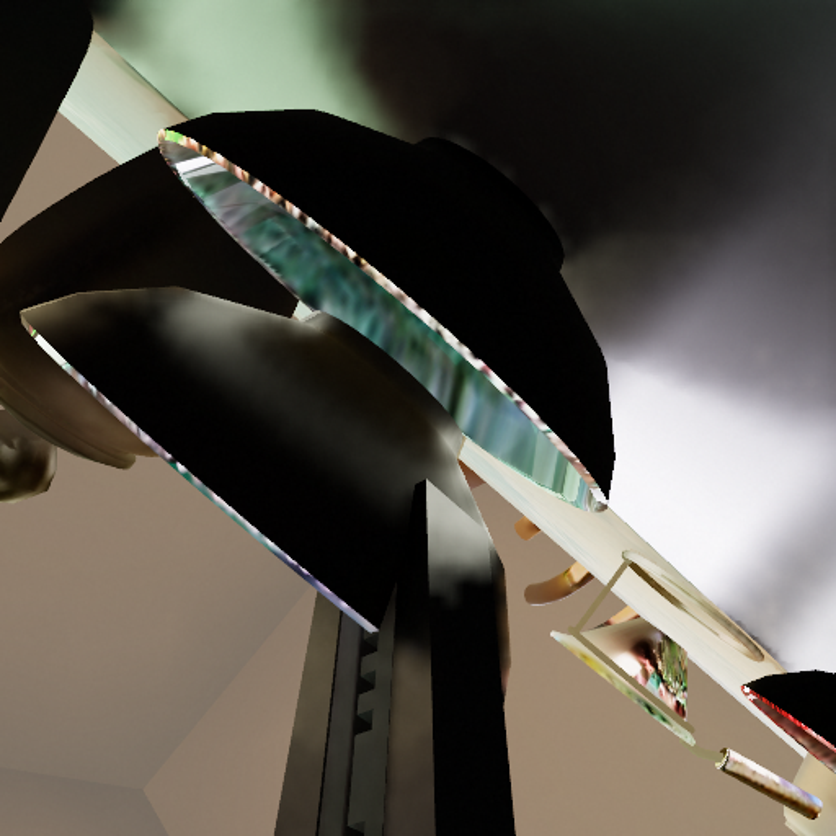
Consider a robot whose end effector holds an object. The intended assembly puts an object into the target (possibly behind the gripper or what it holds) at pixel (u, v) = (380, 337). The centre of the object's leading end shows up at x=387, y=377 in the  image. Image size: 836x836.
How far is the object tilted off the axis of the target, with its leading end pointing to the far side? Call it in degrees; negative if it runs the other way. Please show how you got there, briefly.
If it were straight, the object would be seen about 85° from end-on
It's seen about 80° from end-on
Its tail end leans 85 - 80 = 5° to the near side, so its leading end points to the far side
Answer: +5
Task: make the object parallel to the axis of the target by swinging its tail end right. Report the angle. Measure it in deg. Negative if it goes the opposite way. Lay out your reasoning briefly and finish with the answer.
Leading end at x=387, y=377
20 mm back along its center line: x=298, y=480
If it were straight, that would be at x=301, y=482
The difference has a component of 2.9 px left
At about 6.87 px/mm, that's 2.9 / 6.87 = 0.4 mm
Its tail end leans asin(0.4 / 20) = 1° that way, so its leading end points right
Answer: +1
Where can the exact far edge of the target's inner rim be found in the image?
x=368, y=357
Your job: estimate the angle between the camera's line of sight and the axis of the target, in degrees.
84
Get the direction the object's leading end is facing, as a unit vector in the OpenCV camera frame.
[0.64, -0.75, 0.16]
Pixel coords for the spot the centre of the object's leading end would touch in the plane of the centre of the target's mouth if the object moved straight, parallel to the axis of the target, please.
x=406, y=355
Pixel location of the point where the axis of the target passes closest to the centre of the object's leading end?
x=362, y=359
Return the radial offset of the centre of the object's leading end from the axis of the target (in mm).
6.5
